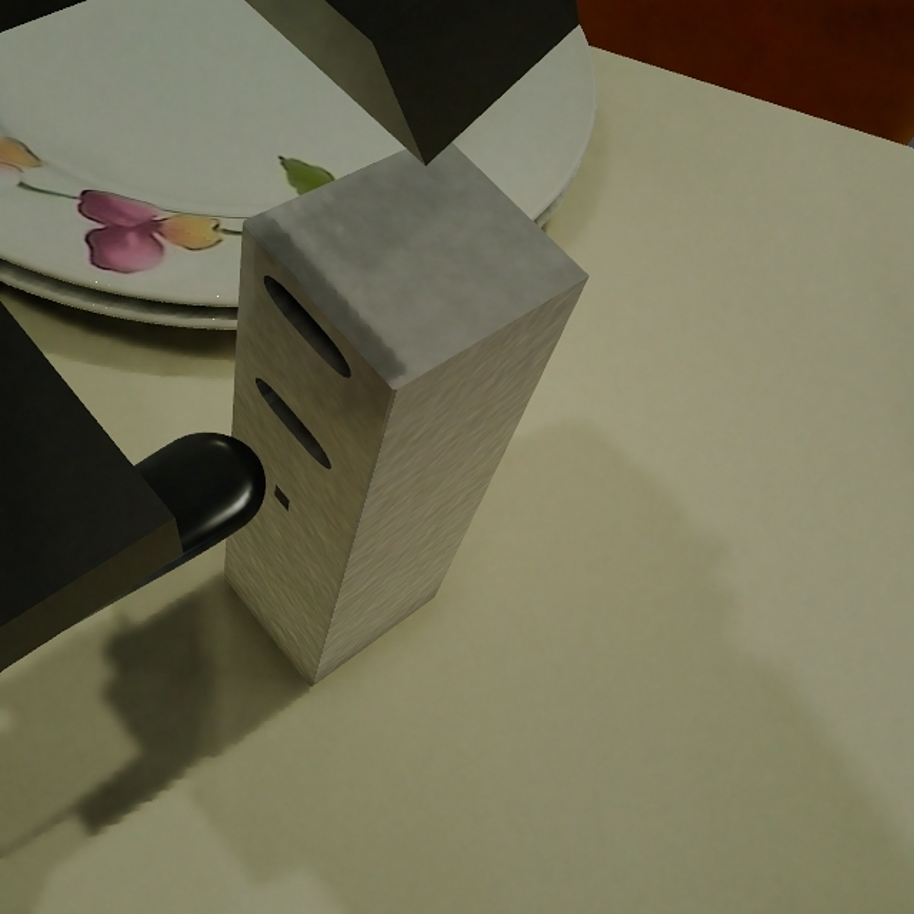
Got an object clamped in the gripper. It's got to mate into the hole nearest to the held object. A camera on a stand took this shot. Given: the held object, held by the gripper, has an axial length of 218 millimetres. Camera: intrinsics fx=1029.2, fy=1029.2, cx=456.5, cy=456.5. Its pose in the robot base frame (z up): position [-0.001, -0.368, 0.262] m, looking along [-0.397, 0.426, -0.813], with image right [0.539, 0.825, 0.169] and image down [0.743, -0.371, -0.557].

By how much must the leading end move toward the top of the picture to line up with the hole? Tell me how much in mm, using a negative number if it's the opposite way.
1

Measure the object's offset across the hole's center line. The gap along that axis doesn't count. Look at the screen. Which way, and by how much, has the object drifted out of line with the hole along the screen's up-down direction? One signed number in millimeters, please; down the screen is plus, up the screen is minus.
+1 mm

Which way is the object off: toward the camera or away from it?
Toward the camera, 2 mm.

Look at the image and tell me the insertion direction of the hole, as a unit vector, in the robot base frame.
[-0.15, 0.99, 0.00]

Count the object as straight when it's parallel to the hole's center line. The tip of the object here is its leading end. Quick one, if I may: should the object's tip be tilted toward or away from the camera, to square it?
Away

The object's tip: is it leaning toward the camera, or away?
toward

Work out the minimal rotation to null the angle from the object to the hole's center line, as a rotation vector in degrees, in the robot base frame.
[-5, -1, -1]

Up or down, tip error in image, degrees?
Up 4°

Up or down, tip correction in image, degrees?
Down 4°

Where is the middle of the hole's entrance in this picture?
(292, 422)

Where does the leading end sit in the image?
(254, 452)

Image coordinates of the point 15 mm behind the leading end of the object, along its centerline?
(184, 498)

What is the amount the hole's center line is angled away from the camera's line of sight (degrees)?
68°

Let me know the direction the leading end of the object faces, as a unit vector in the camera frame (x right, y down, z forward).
[0.73, -0.54, 0.41]

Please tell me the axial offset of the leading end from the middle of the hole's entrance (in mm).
10 mm

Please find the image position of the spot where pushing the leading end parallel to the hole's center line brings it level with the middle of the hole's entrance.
(298, 426)

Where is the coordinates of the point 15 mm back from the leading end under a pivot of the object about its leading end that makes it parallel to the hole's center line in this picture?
(183, 493)

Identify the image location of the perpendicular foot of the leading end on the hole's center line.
(248, 448)
